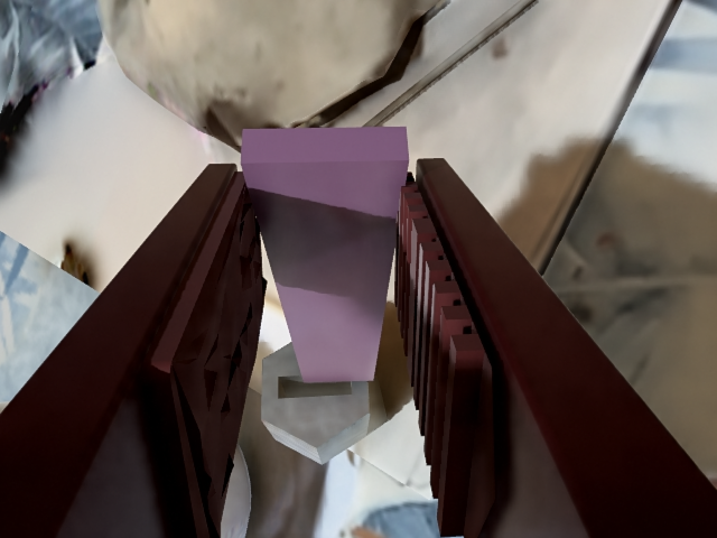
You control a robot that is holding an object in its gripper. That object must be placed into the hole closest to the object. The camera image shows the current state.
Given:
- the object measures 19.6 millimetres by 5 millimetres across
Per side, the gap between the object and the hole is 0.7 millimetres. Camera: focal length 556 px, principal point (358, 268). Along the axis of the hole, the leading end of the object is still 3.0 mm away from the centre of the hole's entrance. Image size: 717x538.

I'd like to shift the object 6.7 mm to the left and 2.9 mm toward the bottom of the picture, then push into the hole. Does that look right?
Yes. It's already straight, so go ahead.
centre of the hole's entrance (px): (314, 385)
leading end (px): (338, 372)
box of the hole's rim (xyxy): [278, 372, 352, 398]
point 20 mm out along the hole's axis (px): (310, 365)
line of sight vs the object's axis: 15°
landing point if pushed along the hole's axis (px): (338, 375)
